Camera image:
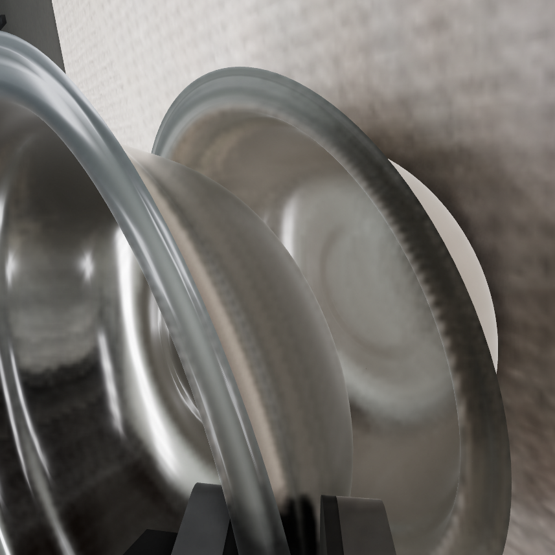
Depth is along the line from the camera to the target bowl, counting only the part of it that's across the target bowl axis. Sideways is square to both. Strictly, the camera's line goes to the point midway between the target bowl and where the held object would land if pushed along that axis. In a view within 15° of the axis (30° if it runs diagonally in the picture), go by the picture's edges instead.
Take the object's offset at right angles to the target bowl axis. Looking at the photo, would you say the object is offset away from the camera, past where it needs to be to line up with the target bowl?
No
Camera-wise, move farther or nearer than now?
Farther
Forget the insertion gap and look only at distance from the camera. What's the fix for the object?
Move it away from the camera.
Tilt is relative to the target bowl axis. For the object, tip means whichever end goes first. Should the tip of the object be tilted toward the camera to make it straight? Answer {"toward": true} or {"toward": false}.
{"toward": true}
